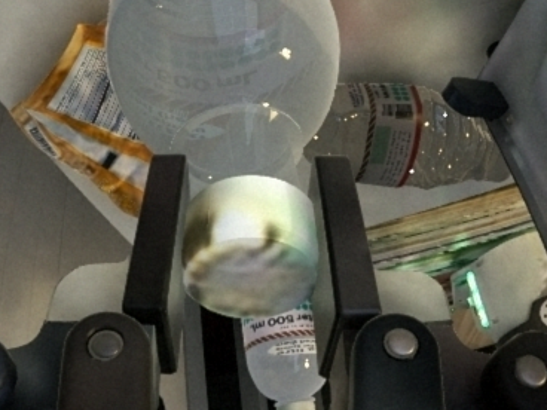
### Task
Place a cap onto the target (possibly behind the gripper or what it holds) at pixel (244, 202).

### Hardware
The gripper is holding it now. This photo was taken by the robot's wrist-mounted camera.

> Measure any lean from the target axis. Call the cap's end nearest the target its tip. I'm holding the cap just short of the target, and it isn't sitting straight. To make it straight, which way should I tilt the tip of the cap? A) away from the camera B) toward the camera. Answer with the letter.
B
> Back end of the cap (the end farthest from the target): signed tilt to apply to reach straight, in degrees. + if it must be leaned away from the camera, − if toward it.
14°
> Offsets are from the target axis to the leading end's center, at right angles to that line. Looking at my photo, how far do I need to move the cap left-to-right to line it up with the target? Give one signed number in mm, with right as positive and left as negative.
-0.7 mm
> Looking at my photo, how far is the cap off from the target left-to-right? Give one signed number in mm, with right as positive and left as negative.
+0.7 mm
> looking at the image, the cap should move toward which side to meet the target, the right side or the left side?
the left side
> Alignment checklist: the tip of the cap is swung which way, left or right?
right
